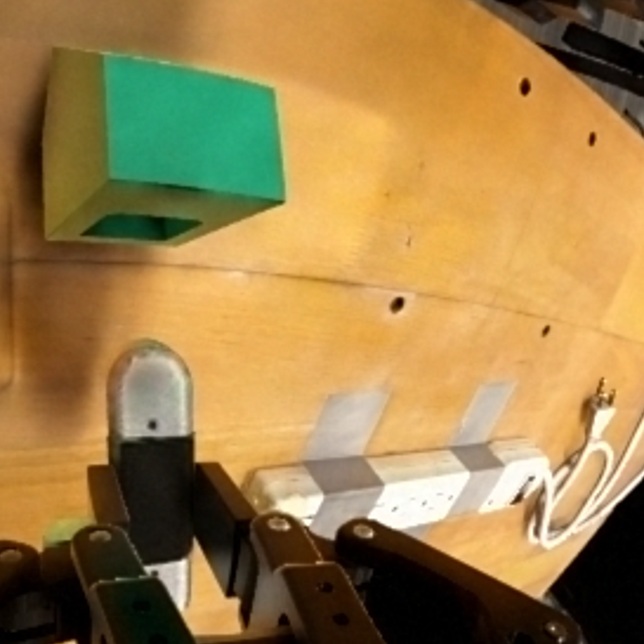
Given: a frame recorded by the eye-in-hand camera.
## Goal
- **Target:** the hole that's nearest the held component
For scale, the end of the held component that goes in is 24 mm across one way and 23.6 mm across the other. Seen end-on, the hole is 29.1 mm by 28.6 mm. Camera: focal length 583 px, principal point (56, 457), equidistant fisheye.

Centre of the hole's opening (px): (140, 228)
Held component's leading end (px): (145, 341)
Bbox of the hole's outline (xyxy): [77, 212, 209, 241]
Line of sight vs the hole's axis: 77°
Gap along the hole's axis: 32.4 mm
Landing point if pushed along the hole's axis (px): (142, 228)
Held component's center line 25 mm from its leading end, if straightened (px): (146, 429)

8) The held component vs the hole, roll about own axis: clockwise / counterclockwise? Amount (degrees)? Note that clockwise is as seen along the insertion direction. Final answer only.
Counterclockwise, 18°

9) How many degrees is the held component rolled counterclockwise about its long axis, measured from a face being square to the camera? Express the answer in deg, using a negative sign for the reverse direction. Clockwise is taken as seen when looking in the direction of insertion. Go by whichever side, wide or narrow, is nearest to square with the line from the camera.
-4

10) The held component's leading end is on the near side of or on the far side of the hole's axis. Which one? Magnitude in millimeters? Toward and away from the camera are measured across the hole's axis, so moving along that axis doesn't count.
Can't tell exactly from this view: somewhere between 8.0 mm to the near side and 5.0 mm to the far side. I'd look again from closer, or from another side.

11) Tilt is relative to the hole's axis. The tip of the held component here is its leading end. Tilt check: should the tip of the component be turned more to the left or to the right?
right

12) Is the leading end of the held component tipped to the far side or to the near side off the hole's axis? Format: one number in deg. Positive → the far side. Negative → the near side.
-7

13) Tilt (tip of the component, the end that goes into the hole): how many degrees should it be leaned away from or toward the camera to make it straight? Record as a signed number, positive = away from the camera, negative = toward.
7°
